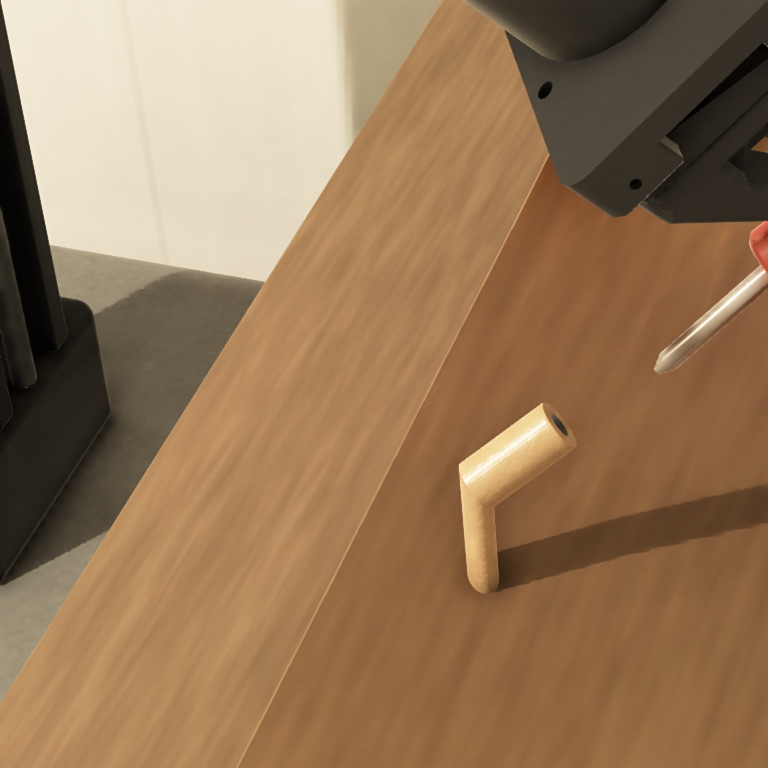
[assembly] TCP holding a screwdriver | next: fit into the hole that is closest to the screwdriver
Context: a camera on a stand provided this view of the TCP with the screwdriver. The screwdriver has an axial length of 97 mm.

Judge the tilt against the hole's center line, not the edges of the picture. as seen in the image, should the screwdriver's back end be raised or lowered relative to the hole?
it should be lowered.
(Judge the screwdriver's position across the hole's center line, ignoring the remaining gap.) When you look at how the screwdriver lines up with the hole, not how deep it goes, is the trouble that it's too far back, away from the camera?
Yes
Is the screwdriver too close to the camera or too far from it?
Too far
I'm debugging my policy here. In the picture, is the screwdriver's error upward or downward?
Downward
